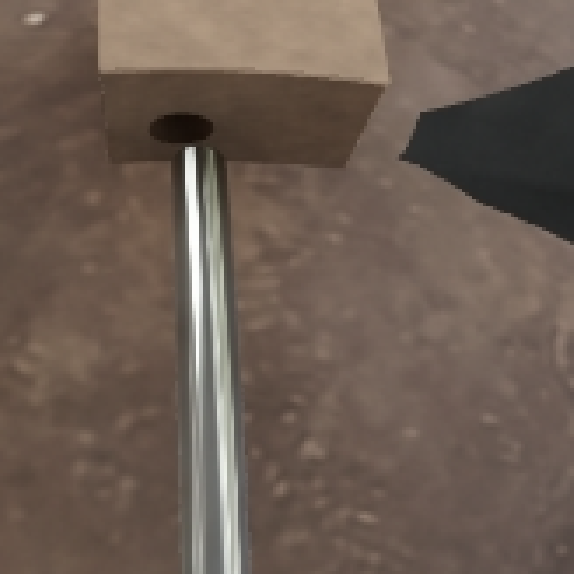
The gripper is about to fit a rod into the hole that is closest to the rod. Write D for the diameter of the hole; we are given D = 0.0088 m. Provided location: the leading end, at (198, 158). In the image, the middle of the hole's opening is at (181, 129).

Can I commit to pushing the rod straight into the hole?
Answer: Not yet. Tilt the rod's tail end 15° away from the camera, pivoting on its leading end. Shift the rod 2.1 mm left and 1.5 mm toward the camera. Then guide it straight in.

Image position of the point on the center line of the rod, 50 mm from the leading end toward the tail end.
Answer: (211, 437)

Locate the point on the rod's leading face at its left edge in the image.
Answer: (170, 159)

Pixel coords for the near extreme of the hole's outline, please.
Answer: (180, 113)

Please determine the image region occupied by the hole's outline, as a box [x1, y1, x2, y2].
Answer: [148, 113, 214, 144]

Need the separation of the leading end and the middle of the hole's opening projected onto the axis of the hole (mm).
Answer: 4.9 mm

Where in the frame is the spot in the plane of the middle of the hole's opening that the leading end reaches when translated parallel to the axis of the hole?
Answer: (197, 134)

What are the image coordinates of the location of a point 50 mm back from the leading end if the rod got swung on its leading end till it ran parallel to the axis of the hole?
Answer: (212, 471)
